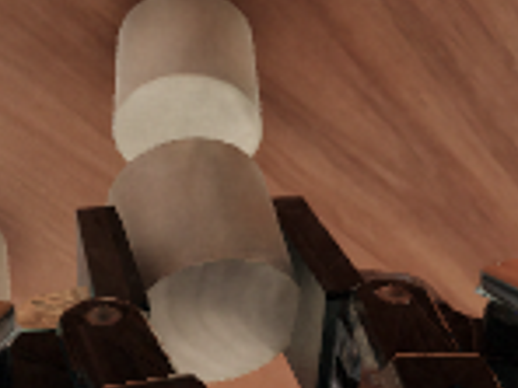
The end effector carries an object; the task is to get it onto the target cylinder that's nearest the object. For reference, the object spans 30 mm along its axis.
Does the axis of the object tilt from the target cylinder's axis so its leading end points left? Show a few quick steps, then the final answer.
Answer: Leading end at (186, 201)
20 mm back along its center line: (207, 279)
If it were straight, that would be at (188, 289)
The difference has a component of 19.1 px right
At about 6.1 px/mm, that's 19.1 / 6.1 = 3.1 mm
Its back end leans asin(3.1 / 20) = 9° that way, so its leading end points left
=> yes

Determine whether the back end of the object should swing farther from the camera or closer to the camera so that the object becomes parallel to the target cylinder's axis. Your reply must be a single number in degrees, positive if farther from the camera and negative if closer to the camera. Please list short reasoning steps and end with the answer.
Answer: If it were straight, the object would be seen about 46° from end-on
It's seen about 41° from end-on
Its back end leans 46 - 41 = 5° closer to the camera, so its leading end points farther from the camera
=> 5
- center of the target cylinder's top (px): (187, 133)
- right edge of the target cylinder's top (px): (263, 132)
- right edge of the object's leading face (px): (265, 191)
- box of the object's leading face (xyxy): [106, 136, 265, 259]
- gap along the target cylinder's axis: 19.9 mm
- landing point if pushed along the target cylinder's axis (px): (185, 126)
